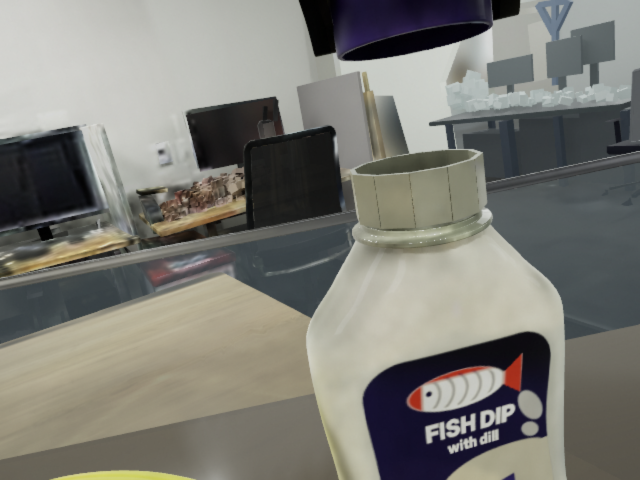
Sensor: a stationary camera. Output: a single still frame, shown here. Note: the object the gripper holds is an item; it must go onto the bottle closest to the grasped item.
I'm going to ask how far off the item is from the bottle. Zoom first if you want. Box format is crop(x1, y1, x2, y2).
crop(300, 0, 620, 320)
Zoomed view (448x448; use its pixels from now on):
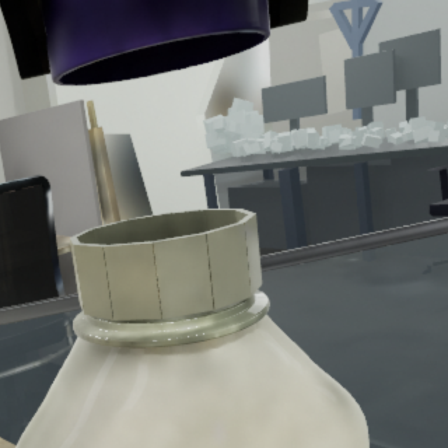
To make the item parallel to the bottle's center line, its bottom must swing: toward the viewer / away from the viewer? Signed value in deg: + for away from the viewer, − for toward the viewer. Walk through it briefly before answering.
If it were straight, the item would be seen about 93° from end-on
It's seen about 98° from end-on
Its top leans 98 - 93 = 5° away from the viewer, so its bottom points toward the viewer
=> +5
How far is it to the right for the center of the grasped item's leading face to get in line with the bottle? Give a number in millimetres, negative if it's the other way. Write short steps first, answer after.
Bottom at [160, 61], bottle at [159, 225]
Gap along the axis ≈ 30.4 mm
Pushed straight on, it lands at [178, 222]
Its miss has a component of 19.5 px to the right
Scale that way ≈ 5.17 px/mm
Offset = 19.5 / 5.17 = 3.8 mm
=> -3.8
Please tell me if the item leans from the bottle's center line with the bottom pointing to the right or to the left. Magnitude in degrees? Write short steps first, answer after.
Bottom at [160, 61]
10 mm back along its center line: [152, 5]
If it were straight, that would be at [154, 4]
The difference has a component of 1.4 px to the left
At about 5.6 px/mm, that's 1.4 / 5.6 = 0.2 mm
Its top leans asin(0.2 / 10) = 1° that way, so its bottom points to the right
=> right, 1 degree
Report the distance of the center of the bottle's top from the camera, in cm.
15.2 cm
